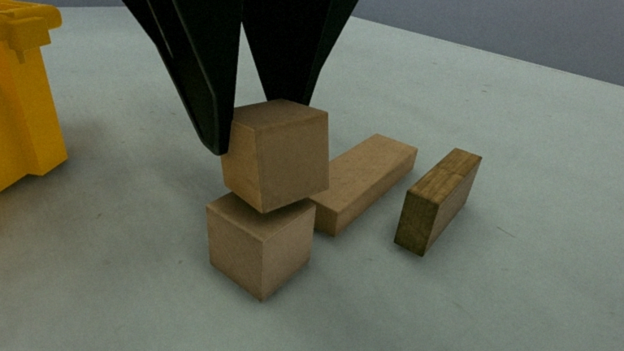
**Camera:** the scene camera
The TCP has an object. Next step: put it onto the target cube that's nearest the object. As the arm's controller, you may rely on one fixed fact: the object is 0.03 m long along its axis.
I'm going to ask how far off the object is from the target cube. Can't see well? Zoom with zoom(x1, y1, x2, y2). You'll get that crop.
zoom(150, 80, 360, 290)
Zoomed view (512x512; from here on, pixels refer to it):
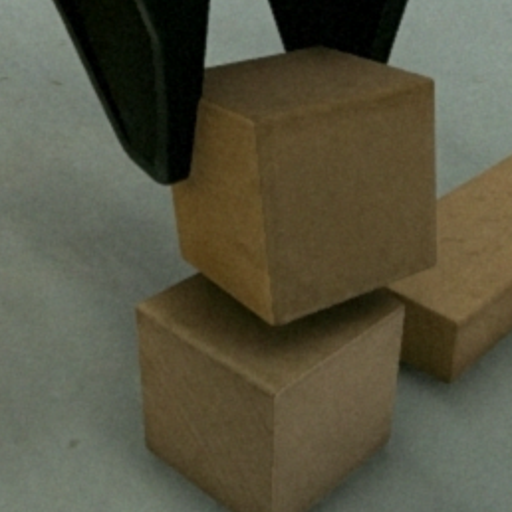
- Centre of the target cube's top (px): [273, 302]
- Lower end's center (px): [306, 263]
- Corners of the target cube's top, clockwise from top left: [130, 303], [272, 230], [409, 301], [274, 395]
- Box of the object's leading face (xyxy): [179, 211, 439, 330]
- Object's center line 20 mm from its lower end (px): [297, 143]
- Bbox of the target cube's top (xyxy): [130, 230, 409, 395]
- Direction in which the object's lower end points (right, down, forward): [0.03, 0.91, 0.41]
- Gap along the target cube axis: 3.8 mm
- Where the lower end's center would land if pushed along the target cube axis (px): [306, 282]
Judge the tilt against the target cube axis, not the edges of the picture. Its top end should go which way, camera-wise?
Toward the camera.
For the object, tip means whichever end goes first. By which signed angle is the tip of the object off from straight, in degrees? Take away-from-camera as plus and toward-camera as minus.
-7°
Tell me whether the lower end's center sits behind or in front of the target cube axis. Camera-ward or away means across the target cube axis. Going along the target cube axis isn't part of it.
Behind
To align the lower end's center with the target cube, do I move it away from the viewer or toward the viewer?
Toward
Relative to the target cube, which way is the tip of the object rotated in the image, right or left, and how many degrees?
Right, 6 degrees
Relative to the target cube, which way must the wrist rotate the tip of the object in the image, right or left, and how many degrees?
Left, 6 degrees
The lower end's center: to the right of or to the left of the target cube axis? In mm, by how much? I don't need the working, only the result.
5.0 mm right
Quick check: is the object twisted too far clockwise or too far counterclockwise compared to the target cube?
clockwise
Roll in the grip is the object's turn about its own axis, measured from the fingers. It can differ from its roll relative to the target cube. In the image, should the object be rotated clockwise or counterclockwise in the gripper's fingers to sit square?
counterclockwise
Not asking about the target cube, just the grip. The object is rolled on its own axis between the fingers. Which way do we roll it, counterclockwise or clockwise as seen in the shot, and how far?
Counterclockwise, 8°
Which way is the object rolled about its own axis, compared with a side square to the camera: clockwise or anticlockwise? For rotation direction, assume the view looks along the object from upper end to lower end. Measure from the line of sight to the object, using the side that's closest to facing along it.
Anticlockwise
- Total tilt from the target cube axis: 10°
